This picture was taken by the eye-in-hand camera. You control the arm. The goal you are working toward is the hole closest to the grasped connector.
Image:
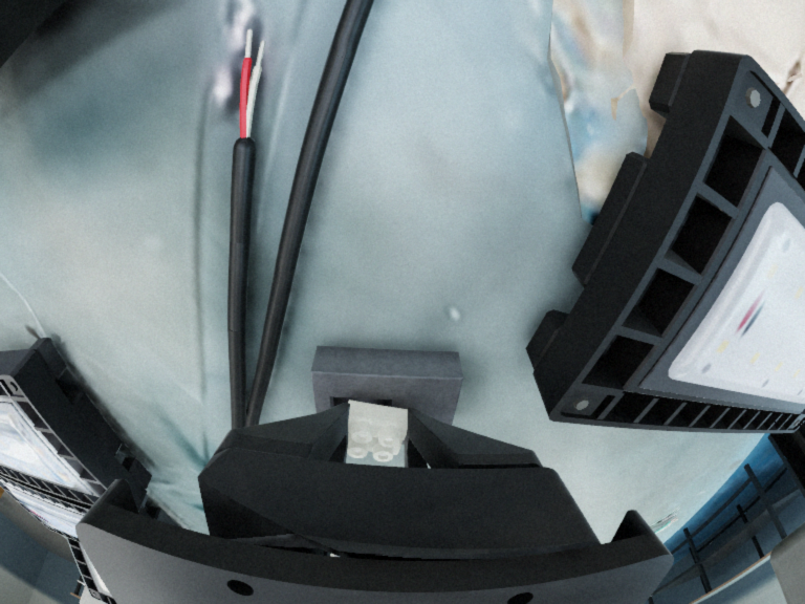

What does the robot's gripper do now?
Turn the grasped connector 10° counterclockwise, as seen from its back end. Move the grasped connector 5 mm left. Then push it straight in.
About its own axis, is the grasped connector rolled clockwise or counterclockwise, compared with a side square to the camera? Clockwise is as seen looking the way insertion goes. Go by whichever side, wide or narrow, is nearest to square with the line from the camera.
Clockwise
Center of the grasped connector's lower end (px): (374, 418)
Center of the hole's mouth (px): (361, 416)
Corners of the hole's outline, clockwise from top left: (329, 396), (393, 399), (390, 434), (332, 431)
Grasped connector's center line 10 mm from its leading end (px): (373, 438)
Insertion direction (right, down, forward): [-0.02, -0.54, 0.84]
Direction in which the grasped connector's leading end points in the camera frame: [-0.02, -0.55, 0.83]
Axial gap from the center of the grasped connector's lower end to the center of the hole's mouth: 1 mm
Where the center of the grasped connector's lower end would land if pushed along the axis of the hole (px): (374, 416)
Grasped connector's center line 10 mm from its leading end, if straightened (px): (373, 437)
